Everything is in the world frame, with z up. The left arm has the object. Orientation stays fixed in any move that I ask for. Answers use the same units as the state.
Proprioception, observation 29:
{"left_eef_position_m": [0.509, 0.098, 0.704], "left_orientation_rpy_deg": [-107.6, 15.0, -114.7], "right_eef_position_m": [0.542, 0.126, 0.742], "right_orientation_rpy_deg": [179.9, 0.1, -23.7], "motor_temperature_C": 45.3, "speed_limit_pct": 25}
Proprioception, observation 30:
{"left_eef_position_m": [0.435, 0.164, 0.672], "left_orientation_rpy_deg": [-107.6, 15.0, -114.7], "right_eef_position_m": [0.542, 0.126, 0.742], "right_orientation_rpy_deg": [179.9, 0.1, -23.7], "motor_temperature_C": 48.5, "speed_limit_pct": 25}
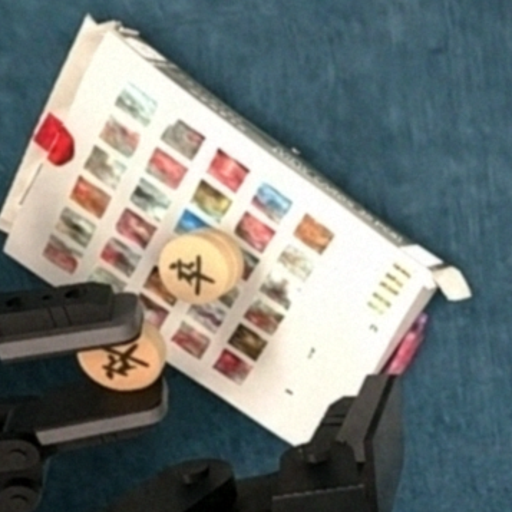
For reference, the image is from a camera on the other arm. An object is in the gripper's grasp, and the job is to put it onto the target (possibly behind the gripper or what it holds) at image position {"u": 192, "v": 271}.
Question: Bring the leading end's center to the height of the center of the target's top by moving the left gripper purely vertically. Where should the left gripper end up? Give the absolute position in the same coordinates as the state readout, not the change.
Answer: [0.435, 0.164, 0.640]
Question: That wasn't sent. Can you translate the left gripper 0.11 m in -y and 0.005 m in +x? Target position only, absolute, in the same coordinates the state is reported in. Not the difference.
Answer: [0.440, 0.054, 0.672]
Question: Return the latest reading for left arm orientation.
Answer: [-107.6, 15.0, -114.7]
